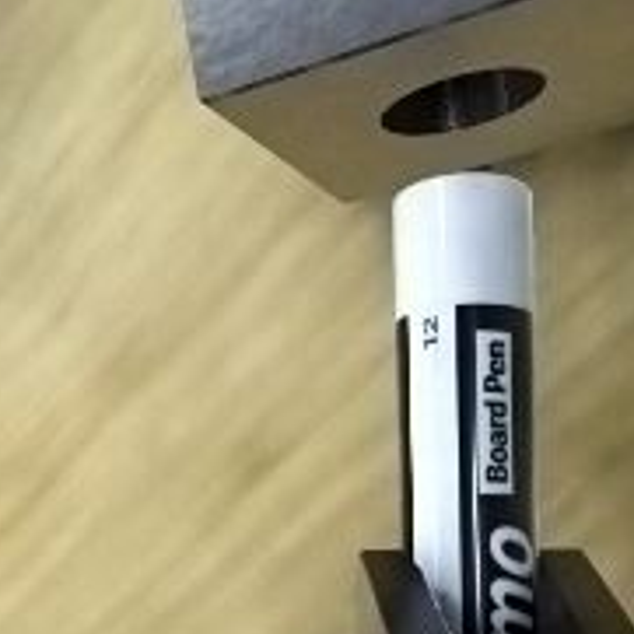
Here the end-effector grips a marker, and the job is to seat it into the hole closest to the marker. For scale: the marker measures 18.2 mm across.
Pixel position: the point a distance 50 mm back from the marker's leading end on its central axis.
(469,570)
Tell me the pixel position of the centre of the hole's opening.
(462,103)
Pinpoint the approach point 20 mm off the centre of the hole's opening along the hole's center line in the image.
(488,247)
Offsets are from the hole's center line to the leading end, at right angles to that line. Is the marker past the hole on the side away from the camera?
No
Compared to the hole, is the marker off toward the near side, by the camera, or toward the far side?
Toward the near side, 4.1 mm.
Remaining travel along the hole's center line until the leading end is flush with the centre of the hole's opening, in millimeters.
13.4 mm
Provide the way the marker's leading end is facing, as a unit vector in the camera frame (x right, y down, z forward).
[0.00, -1.00, 0.10]
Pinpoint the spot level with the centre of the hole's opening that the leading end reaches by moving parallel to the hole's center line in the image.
(443,98)
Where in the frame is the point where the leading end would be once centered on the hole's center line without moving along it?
(479,200)
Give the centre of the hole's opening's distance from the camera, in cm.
18.8 cm
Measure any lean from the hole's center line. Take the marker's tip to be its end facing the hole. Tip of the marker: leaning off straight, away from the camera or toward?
Away
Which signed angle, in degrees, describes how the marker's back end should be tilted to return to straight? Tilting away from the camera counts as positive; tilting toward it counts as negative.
+7°
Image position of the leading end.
(461,196)
